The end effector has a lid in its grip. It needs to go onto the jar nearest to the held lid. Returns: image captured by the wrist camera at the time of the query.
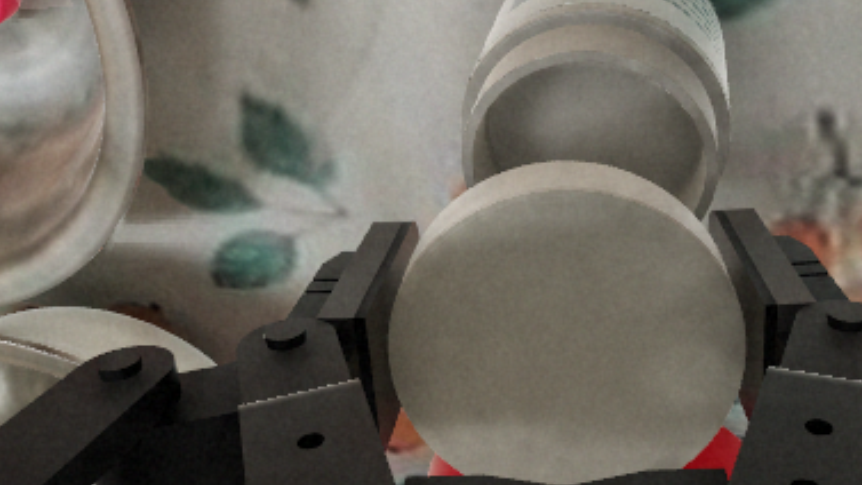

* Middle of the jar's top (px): (587, 169)
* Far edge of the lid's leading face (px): (545, 456)
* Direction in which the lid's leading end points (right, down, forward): [0.03, -0.33, 0.94]
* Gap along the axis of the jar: 22.0 mm
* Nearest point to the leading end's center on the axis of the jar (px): (574, 246)
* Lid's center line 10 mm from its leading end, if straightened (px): (558, 362)
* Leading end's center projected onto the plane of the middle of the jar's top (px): (579, 235)
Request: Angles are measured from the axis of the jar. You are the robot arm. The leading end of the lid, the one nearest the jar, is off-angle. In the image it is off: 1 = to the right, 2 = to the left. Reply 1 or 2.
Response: 2
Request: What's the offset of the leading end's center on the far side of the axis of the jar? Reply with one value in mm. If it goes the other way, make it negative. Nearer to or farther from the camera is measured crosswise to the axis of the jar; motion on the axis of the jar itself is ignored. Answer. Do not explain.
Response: 13.5
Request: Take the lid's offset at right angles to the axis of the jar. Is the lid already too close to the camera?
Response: No
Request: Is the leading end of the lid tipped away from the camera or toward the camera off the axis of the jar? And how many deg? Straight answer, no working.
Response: Away, 13°
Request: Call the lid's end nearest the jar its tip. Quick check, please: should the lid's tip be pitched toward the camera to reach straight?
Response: Yes
